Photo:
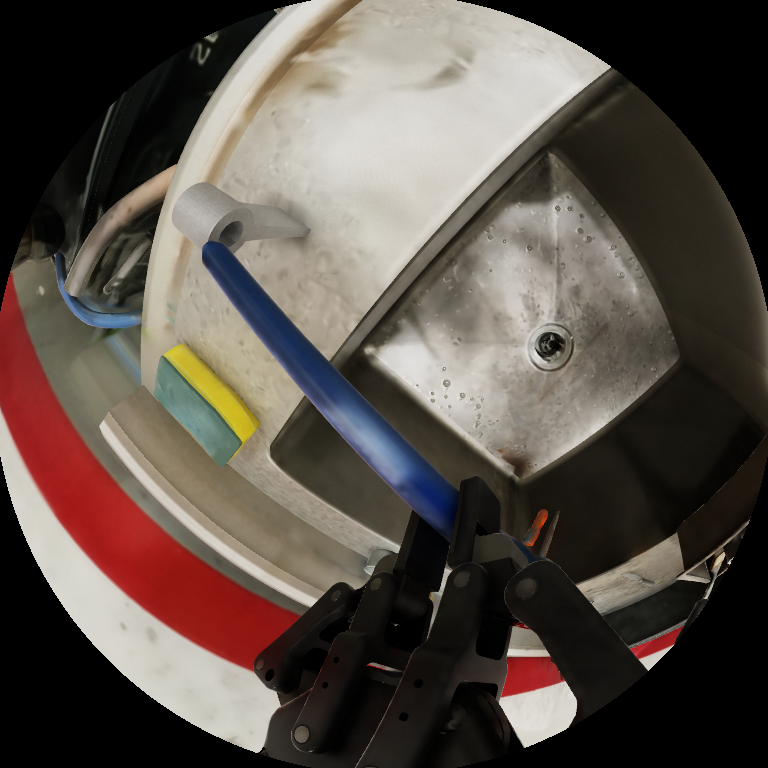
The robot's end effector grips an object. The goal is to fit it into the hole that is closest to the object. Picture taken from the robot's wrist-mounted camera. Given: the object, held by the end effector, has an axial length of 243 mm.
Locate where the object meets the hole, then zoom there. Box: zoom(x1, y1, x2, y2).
zoom(150, 160, 320, 330)
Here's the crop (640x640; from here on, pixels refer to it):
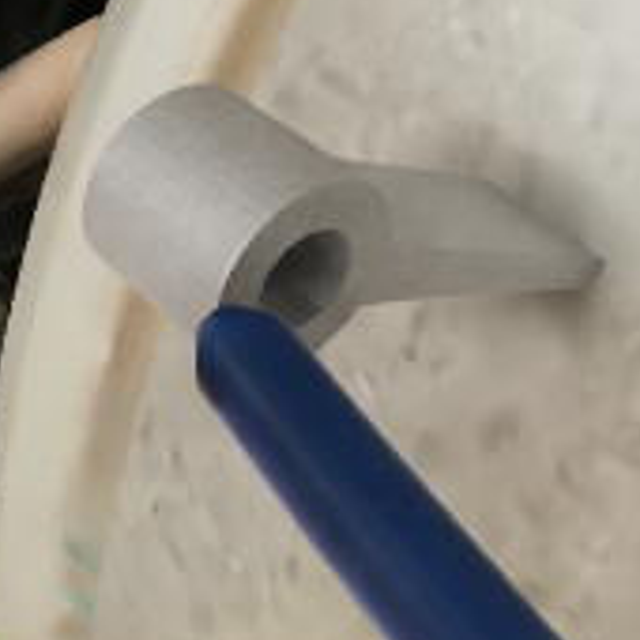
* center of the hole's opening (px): [305, 281]
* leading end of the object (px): [218, 325]
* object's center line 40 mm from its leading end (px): [467, 632]
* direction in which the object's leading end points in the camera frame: [-0.65, -0.74, -0.19]
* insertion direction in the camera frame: [-0.76, -0.63, -0.14]
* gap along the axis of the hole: 2 mm
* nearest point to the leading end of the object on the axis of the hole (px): [319, 292]
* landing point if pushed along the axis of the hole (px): [204, 313]
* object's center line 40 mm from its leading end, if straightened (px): [513, 572]

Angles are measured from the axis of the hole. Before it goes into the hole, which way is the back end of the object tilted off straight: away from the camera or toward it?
The back end is tilted 3° away from the camera.

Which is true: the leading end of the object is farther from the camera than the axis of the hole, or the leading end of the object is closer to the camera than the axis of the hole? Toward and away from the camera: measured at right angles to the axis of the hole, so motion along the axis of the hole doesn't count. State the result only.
closer

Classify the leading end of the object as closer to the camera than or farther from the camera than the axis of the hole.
closer

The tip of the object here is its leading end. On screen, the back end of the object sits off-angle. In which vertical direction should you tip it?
Up

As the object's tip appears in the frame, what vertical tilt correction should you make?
Tip tilted down
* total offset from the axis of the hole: 13 mm
